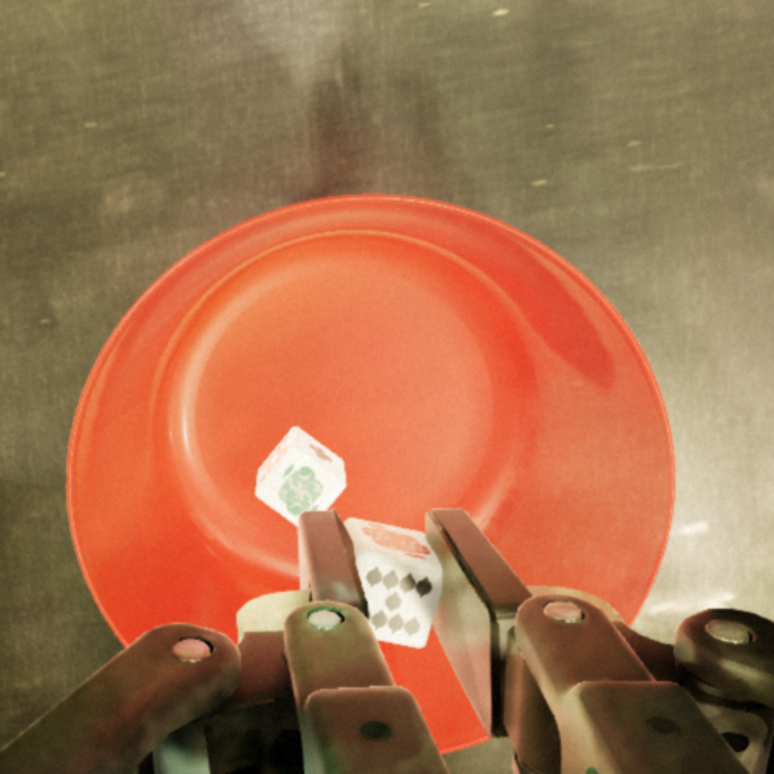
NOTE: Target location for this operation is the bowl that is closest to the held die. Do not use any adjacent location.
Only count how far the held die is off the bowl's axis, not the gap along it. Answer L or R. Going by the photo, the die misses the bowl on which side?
R

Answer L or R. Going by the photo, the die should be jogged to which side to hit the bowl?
L

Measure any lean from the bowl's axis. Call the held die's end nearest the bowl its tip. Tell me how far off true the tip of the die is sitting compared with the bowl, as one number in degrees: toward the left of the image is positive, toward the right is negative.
6°

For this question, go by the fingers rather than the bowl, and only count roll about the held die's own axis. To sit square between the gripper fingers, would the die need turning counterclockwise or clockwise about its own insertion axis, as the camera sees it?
Counterclockwise

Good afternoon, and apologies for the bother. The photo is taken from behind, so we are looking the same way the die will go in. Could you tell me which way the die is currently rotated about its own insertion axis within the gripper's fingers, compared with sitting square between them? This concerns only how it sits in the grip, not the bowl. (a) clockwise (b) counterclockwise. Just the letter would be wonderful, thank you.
a

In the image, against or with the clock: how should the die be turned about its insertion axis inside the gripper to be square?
against the clock

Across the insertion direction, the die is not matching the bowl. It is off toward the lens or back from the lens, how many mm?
Back from the lens, 9 mm.
